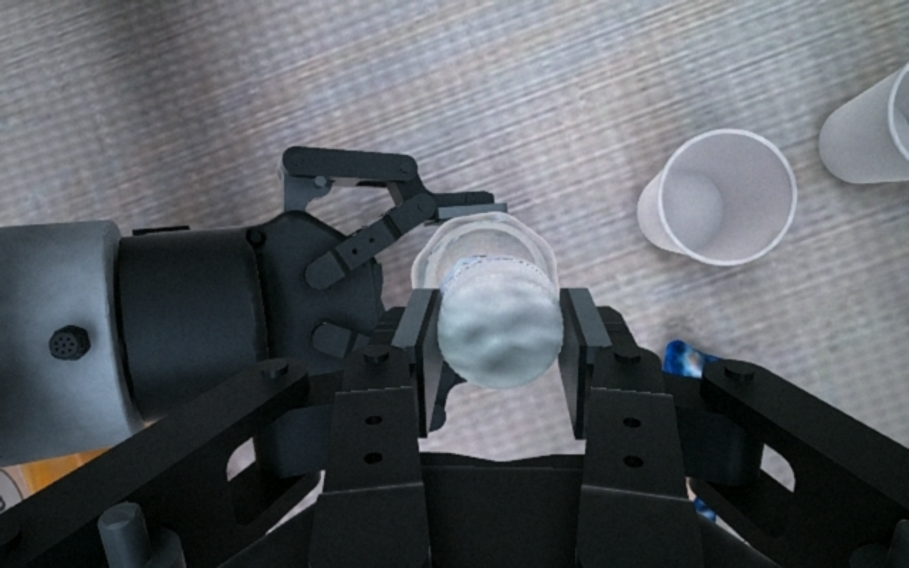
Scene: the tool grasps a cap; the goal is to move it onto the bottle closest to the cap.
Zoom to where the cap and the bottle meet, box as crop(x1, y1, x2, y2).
crop(390, 150, 620, 380)
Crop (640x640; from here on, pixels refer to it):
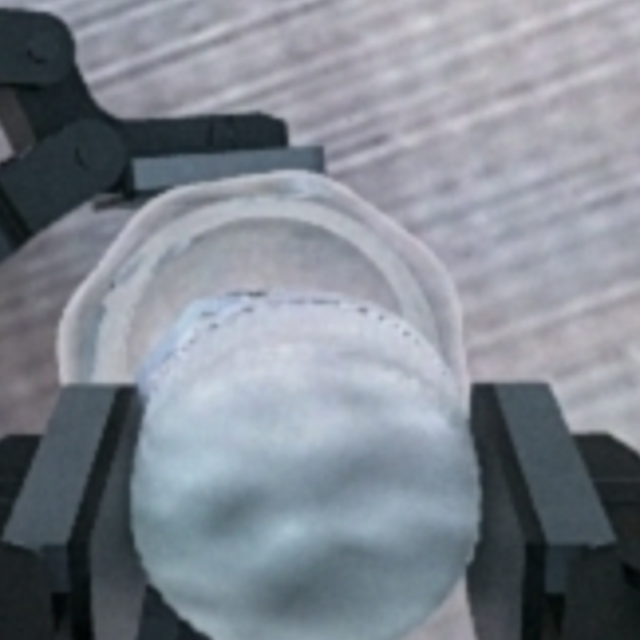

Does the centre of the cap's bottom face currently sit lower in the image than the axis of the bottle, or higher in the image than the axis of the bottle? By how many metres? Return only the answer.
0.002 m lower

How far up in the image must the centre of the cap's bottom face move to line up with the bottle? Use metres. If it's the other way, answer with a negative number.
0.002

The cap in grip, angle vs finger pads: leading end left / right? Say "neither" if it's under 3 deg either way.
neither

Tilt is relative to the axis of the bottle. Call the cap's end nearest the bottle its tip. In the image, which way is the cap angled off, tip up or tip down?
Tip up

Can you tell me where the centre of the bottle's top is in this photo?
(255, 412)

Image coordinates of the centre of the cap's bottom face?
(303, 441)

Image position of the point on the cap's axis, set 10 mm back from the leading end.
(304, 484)

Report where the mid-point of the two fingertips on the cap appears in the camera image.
(303, 507)

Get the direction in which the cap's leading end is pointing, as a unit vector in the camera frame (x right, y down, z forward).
[0.07, -0.36, 0.93]

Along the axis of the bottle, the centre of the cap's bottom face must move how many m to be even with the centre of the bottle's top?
Can't tell exactly when looking along the axis: roughly 0.000 to 0.013 m. A look from the side would settle it.

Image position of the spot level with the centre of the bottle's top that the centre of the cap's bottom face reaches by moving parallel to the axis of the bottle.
(303, 435)
